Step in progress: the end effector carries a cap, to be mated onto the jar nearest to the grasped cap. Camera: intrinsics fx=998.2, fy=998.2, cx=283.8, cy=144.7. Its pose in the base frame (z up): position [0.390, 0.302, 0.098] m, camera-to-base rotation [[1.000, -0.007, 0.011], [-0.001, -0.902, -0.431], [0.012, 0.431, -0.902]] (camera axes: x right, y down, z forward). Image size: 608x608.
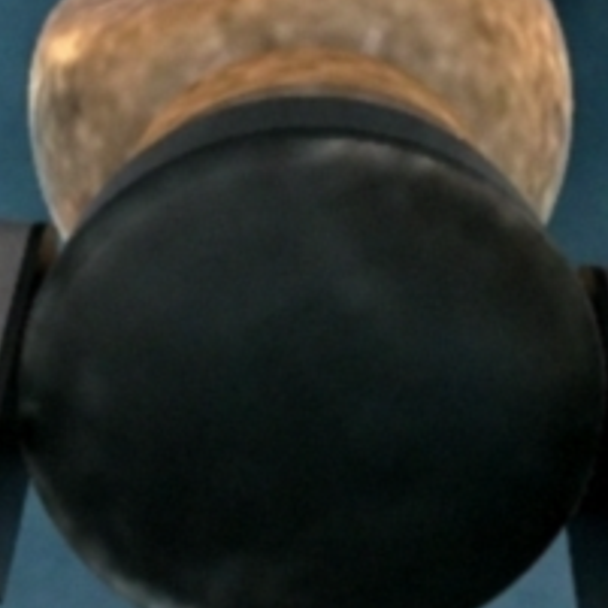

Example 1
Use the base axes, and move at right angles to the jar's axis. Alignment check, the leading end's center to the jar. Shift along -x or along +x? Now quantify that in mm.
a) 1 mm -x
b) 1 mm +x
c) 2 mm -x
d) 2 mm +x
b

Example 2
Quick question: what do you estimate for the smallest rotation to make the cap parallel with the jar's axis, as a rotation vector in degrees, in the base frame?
[10, 1, 0]

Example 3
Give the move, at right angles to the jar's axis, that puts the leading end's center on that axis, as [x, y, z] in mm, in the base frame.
[0.6, 4.9, 0.0]

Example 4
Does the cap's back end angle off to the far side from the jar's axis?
No

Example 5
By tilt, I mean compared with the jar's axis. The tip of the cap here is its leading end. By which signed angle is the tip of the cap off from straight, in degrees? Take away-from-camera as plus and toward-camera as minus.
+10°

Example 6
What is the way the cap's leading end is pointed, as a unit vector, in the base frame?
[0.01, -0.17, -0.99]

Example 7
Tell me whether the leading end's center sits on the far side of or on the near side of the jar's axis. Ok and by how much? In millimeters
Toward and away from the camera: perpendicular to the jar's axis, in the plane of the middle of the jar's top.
Far side, 5 mm

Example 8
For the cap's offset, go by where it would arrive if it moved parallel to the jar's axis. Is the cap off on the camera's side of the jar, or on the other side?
the other side

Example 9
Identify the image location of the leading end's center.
(307,349)

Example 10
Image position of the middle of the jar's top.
(310,275)

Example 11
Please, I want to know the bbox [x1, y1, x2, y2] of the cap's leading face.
[45, 94, 567, 570]

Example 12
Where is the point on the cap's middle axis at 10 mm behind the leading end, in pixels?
(309,390)

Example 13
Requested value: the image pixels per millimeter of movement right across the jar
7.7

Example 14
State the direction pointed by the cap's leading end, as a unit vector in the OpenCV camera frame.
[0.00, -0.27, 0.96]

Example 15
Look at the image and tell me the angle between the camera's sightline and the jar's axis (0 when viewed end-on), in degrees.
33°

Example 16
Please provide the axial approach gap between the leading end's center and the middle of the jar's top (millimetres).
9 mm

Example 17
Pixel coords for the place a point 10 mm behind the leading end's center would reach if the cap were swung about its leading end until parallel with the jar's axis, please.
(310,403)

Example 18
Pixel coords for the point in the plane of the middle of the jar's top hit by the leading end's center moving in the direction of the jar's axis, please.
(305,306)
